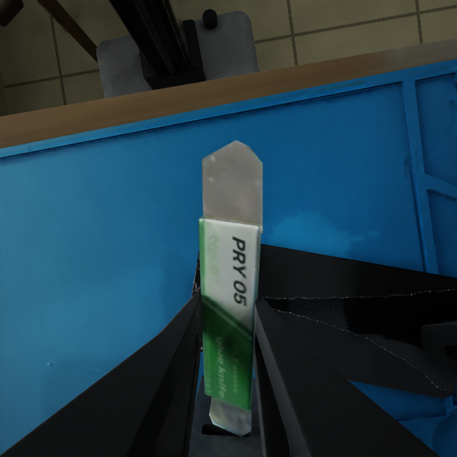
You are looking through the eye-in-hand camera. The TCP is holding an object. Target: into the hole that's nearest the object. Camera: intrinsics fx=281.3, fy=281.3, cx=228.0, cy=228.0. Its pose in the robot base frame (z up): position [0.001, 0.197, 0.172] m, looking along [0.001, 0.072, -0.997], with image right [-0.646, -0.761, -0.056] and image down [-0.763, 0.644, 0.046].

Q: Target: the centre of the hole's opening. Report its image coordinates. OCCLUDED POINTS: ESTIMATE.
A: [227, 430]

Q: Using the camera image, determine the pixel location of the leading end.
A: [228, 431]

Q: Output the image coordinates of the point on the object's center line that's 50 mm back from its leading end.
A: [230, 340]

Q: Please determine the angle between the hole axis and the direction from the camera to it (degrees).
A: 52 degrees

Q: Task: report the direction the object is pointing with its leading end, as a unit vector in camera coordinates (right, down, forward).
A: [-0.02, 0.96, 0.30]

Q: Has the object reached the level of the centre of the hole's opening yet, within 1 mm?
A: Yes

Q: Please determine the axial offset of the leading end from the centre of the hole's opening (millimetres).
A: 1 mm

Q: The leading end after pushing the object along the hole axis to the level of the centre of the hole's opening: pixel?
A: [228, 433]

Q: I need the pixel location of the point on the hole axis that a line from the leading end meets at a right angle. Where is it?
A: [227, 428]

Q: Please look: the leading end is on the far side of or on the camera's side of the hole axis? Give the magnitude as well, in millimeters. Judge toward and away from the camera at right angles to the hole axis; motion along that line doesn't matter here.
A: Camera's side, 2 mm

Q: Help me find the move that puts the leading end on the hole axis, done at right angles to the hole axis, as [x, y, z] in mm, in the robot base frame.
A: [0.3, 0.4, -1.8]

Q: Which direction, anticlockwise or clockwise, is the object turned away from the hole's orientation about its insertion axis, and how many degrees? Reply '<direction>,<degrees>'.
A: clockwise,16

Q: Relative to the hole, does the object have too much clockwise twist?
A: Yes.

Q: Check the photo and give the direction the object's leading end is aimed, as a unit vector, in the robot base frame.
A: [-0.72, 0.65, -0.25]

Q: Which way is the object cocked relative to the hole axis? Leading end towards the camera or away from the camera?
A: Away

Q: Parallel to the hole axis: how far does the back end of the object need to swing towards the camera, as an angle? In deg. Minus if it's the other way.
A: -14

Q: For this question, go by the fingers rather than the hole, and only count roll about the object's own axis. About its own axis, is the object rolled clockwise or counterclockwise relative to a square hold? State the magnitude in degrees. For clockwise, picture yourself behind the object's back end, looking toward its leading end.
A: Clockwise, 19 degrees
